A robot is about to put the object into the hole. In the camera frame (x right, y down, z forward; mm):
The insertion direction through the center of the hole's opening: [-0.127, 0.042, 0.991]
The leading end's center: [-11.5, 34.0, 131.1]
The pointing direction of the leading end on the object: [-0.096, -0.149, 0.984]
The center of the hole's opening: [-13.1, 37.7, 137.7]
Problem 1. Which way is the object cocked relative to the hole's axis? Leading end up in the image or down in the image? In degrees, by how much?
11° up
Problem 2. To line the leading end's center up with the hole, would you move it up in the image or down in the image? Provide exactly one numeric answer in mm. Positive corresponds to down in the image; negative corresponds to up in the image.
3.5
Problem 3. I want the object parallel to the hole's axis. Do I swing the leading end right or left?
left
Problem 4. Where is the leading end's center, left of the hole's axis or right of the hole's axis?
right
